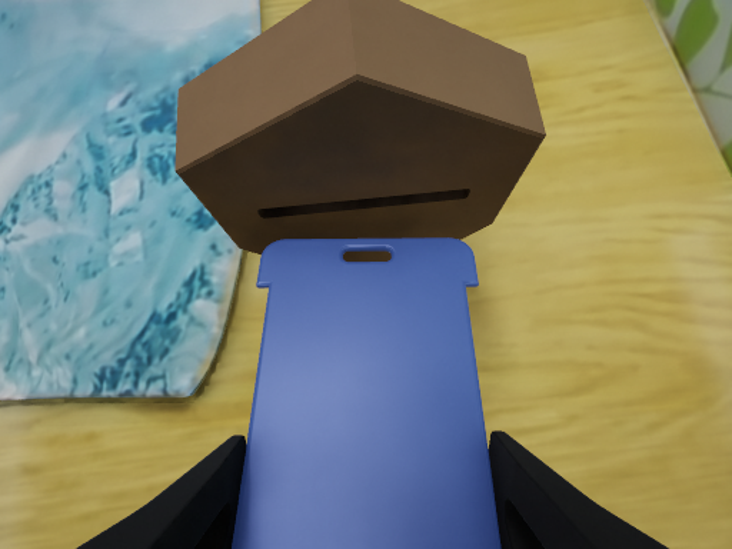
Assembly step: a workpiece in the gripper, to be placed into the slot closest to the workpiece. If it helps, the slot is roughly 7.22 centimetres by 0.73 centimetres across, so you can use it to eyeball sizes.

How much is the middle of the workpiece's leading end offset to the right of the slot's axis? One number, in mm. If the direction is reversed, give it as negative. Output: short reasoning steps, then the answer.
Leading end at [367, 239], slot at [364, 203]
Gap along the axis ≈ 14.3 mm
Pushed straight in, it lands at [363, 200]
Its miss has a component of 0.9 px to the left
Scale that way ≈ 2.96 px/mm
Offset = 0.9 / 2.96 = 0.3 mm
So: -0.3
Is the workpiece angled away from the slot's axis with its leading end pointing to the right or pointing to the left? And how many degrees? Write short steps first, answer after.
Leading end at [367, 239]
50 mm back along its center line: [366, 391]
If it were straight, that would be at [383, 398]
The difference has a component of 15.5 px to the left
At about 3.61 px/mm, that's 15.5 / 3.61 = 4.3 mm
Its back end leans asin(4.3 / 50) = 5° that way, so its leading end points to the right
So: right, 5°
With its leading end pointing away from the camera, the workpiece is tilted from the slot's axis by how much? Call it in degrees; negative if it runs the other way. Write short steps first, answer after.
If it were straight, the workpiece would be seen about 68° from end-on
It's seen about 53° from end-on
Its back end leans 68 - 53 = 15° nearer to the camera, so its leading end points further from the camera
So: 15
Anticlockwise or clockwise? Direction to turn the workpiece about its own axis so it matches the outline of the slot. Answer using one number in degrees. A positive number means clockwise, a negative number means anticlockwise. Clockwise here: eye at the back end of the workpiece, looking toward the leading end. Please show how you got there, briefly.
Across its leading end, its midline runs from [277, 240] to [457, 238]
Matched to the slot, that would run from [278, 241] to [457, 237]
So it's rolled about 1° clockwise
So: -1
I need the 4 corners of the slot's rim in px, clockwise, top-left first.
[255, 209], [471, 188], [467, 198], [261, 218]
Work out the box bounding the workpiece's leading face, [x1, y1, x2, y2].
[277, 236, 457, 242]
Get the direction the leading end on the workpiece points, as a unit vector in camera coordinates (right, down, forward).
[0.00, -0.84, 0.54]
